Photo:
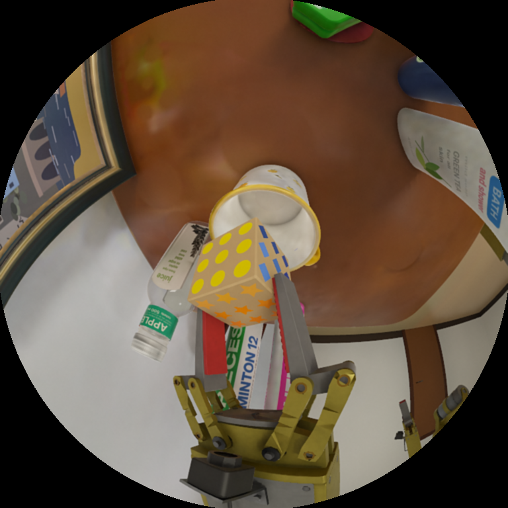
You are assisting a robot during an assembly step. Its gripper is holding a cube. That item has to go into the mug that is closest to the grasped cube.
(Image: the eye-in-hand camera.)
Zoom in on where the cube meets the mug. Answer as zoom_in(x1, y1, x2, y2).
zoom_in(110, 140, 340, 370)
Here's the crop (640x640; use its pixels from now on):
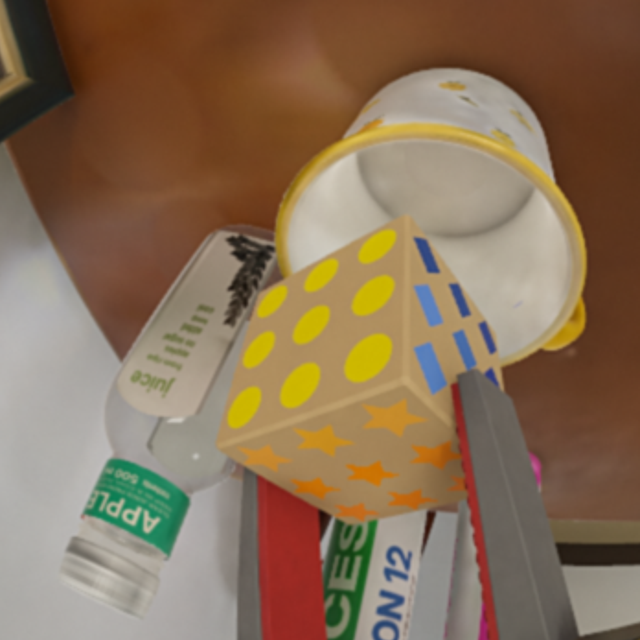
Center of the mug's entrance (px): (425, 274)
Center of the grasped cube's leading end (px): (379, 312)
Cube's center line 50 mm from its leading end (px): (371, 453)
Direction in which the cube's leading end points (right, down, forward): [0.02, -0.71, 0.70]
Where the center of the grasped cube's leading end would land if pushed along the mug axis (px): (387, 284)
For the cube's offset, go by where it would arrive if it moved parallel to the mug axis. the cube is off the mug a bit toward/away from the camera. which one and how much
away, 8 mm
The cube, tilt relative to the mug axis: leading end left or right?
Left
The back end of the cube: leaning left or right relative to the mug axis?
Right
